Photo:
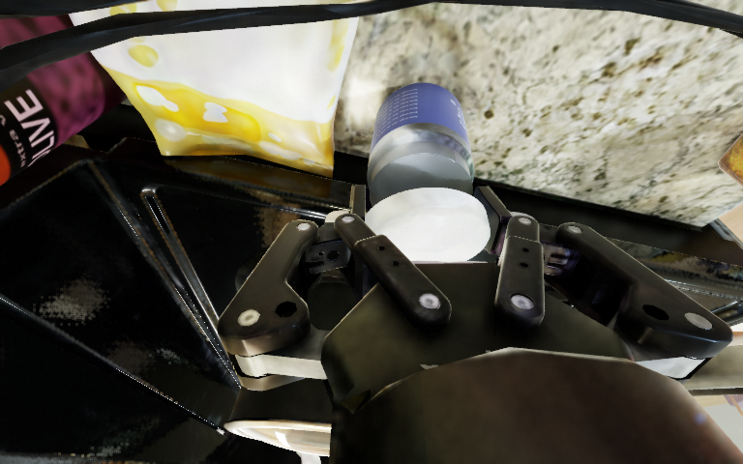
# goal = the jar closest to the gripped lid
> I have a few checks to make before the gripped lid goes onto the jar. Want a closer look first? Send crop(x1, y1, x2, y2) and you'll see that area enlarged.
crop(350, 90, 520, 260)
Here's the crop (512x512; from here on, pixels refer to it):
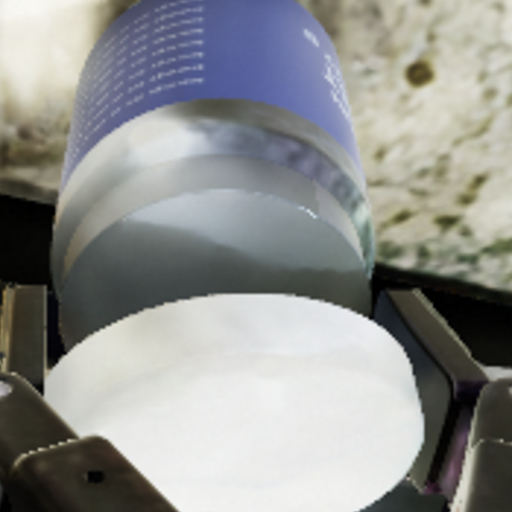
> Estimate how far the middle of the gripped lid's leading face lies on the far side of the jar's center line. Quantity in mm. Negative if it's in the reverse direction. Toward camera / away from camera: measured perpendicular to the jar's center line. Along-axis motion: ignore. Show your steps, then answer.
Leading end at [218, 415], jar at [210, 324]
Gap along the axis ≈ 19.4 mm
Pushed straight on, it lands at [215, 342]
Its miss has a component of 17.3 px away from the camera
Scale that way ≈ 3.85 px/mm
Offset = 17.3 / 3.85 = 4.5 mm
=> 4.5
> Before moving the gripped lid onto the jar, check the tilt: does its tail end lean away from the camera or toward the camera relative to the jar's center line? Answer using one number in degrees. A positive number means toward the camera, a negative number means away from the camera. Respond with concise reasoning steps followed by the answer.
If it were straight, the gripped lid would be seen about 48° from end-on
It's seen about 57° from end-on
Its tail end leans 57 - 48 = 9° away from the camera, so its leading end points toward the camera
=> -9
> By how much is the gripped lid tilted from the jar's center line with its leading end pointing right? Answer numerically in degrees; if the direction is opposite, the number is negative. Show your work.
Leading end at [218, 415]
10 mm back along its center line: [224, 464]
If it were straight, that would be at [220, 459]
The difference has a component of 4.0 px right
At about 5.93 px/mm, that's 4.0 / 5.93 = 0.7 mm
Its tail end leans asin(0.7 / 10) = 4° that way, so its leading end points left
=> -4
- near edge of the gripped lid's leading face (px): [215, 293]
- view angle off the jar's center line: 42°
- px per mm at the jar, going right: 5.4
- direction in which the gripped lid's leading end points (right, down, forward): [-0.01, -0.84, 0.54]
